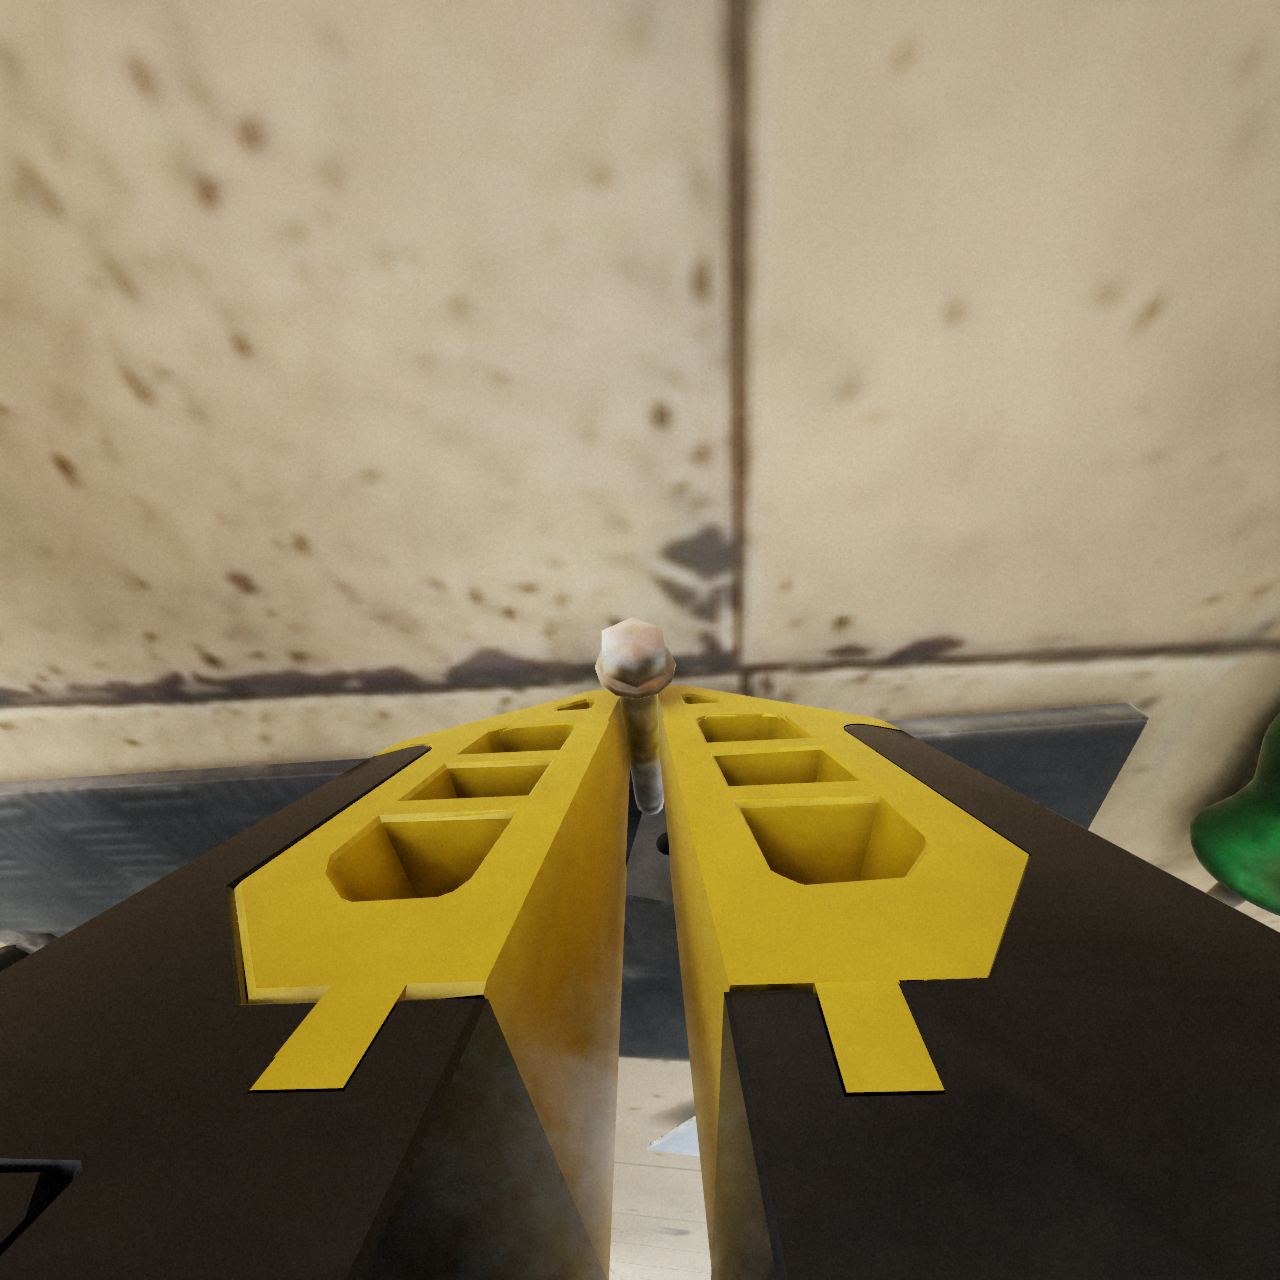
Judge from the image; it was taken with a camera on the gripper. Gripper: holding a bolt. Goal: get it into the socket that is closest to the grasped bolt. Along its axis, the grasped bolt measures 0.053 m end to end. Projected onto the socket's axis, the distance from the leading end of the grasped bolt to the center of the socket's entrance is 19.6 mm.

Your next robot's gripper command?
Swing the bolt's back end 3 degrees left and 16 degrees away from the camera, pivoting on its leading end. Shift the bolt 2.4 mm right and 2.5 mm away from the camera. Then push it straight in.
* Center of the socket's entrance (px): (669, 843)
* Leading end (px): (649, 801)
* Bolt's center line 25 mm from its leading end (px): (643, 744)
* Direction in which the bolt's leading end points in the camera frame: [0.06, 0.68, 0.73]
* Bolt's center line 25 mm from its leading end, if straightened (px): (629, 717)
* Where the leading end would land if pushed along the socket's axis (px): (662, 854)
